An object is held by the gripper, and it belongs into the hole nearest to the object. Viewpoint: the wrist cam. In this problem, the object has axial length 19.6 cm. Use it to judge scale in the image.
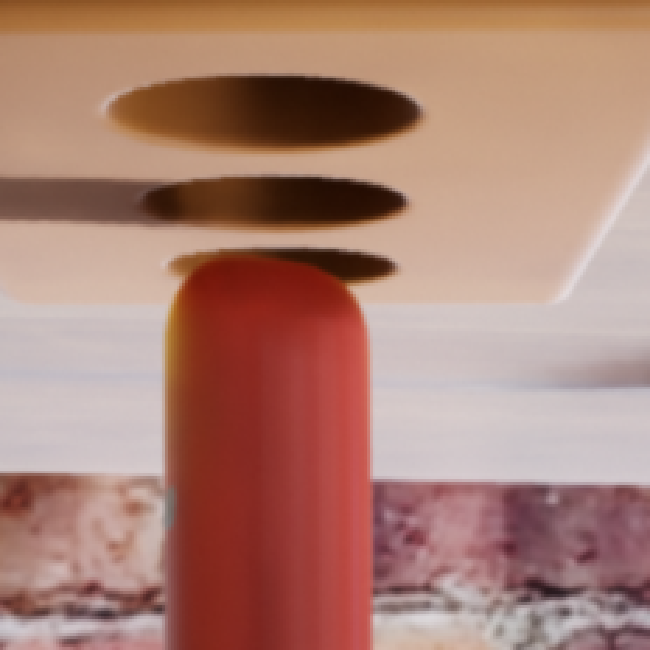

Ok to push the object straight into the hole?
No. Swing the object's rear end 4° to the right and 5° further from the camera, pivoting on its leading end. Then guide it straight in.
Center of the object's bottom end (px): [266, 264]
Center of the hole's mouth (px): [273, 203]
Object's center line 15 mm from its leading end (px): [250, 467]
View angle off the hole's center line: 78°
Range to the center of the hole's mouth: 17.0 cm
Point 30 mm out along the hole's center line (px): [273, 623]
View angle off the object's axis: 74°
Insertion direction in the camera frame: [0.01, -0.93, 0.36]
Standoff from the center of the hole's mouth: 5 mm
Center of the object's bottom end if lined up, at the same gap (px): [273, 263]
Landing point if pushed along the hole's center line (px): [266, 204]
